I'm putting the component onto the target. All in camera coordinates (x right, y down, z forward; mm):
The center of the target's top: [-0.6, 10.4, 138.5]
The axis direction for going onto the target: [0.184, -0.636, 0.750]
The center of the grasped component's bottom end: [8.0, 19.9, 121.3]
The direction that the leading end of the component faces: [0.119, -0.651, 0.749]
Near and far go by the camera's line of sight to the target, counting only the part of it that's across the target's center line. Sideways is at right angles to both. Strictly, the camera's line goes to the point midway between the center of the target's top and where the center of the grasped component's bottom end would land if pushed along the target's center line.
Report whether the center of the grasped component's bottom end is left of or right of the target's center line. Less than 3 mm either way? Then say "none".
Right
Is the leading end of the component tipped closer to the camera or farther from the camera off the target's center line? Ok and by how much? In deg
0°
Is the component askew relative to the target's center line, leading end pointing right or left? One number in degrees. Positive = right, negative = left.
-4
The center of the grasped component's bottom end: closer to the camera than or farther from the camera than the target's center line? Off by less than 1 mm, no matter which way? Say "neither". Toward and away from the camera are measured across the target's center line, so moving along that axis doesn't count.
Closer
